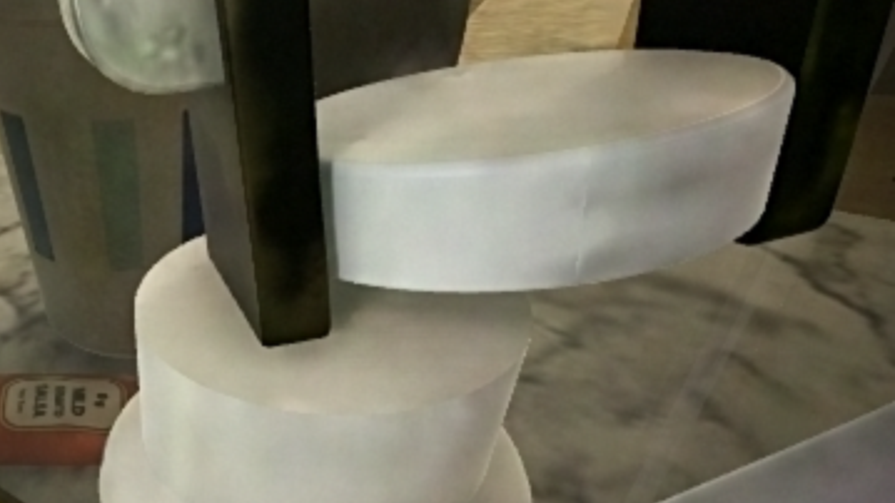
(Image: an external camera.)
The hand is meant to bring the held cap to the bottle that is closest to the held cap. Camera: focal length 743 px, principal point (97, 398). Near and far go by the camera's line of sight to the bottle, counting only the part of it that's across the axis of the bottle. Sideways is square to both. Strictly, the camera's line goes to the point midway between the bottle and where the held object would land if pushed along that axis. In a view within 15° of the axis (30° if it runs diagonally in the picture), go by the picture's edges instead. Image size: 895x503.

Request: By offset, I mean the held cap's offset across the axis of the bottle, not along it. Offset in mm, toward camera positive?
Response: -13.7 mm

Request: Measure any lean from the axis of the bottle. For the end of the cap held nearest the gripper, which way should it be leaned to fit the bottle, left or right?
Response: right

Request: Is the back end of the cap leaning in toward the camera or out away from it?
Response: away

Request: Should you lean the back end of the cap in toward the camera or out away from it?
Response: toward

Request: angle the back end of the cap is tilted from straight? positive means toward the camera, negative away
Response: -6°

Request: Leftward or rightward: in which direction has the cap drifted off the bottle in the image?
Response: Rightward
